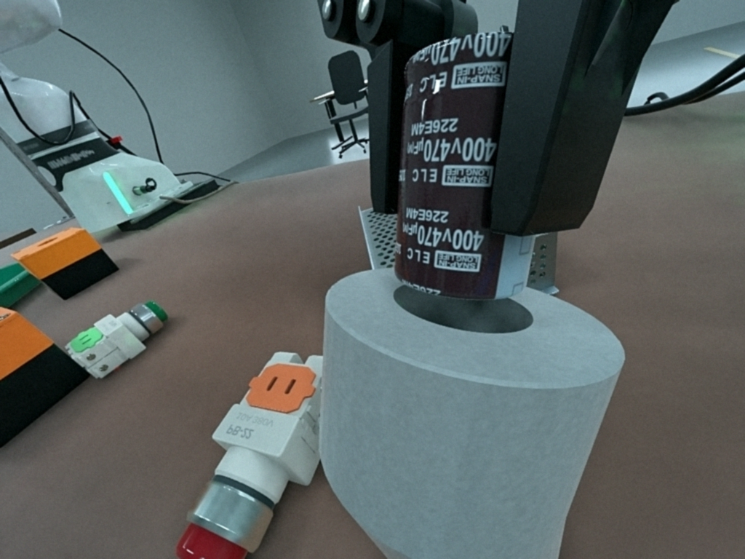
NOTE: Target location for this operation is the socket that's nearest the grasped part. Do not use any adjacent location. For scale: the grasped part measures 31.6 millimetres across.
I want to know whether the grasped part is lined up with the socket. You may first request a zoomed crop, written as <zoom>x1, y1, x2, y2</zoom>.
<zoom>260, 0, 690, 430</zoom>
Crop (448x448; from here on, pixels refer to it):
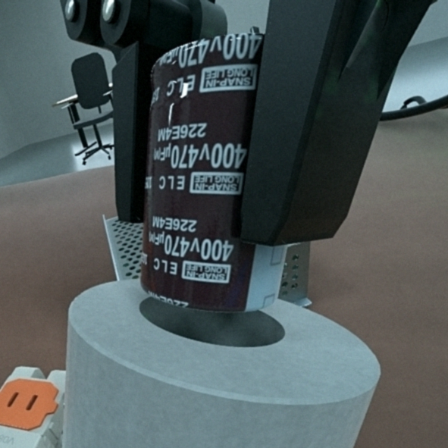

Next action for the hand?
Tilt the grasped part's rear end 3 degrees right, pivoting on its leading end. Move the grasped part 1.8 mm right and 0.9 mm to the near side. Then guide it straight in.

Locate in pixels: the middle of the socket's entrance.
[208, 314]

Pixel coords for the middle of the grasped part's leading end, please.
[205, 290]

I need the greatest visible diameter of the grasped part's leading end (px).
137 px

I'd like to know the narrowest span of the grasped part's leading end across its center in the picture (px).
38 px

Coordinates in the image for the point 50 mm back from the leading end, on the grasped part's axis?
[233, 46]

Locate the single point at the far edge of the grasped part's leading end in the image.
[208, 275]

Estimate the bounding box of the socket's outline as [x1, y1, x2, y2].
[139, 293, 284, 347]

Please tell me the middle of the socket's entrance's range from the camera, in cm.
8.1 cm

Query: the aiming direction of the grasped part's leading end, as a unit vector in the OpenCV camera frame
[-0.03, 0.95, 0.30]

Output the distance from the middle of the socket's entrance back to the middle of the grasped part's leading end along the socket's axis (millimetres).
5.6 mm

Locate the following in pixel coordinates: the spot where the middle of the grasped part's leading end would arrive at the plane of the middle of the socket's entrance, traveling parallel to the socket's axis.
[201, 312]

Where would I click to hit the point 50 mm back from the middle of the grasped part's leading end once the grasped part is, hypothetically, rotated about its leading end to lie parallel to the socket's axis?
[247, 48]
